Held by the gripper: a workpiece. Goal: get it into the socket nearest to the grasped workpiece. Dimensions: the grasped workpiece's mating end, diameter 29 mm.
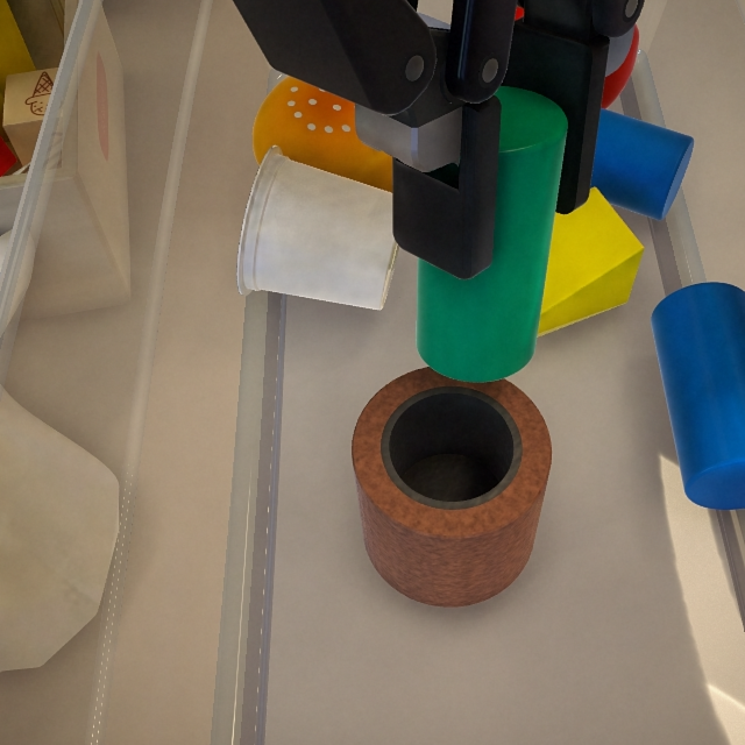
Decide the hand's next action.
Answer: Swing the workpiece's tail end 14.1° to the near side, pivoting on its lower end. Move the workpiece 4.6 mm left and 18.7 mm to the near side. Then guide it straight in.

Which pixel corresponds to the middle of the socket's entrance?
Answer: (451, 445)

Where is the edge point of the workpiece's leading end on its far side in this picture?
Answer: (476, 307)

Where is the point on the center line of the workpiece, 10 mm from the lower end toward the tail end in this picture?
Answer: (477, 311)

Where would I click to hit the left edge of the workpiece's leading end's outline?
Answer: (415, 341)

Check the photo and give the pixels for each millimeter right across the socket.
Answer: 4.1

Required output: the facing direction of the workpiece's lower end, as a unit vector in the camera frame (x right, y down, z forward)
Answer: [0.02, 0.75, 0.66]

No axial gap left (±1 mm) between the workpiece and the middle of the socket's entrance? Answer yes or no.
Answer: no

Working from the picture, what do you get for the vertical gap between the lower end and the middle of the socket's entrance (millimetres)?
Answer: 16.6

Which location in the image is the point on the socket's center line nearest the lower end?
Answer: (452, 409)

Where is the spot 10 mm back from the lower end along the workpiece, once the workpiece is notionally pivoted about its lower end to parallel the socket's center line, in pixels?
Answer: (477, 319)

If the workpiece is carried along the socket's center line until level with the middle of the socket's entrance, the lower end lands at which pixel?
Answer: (472, 382)
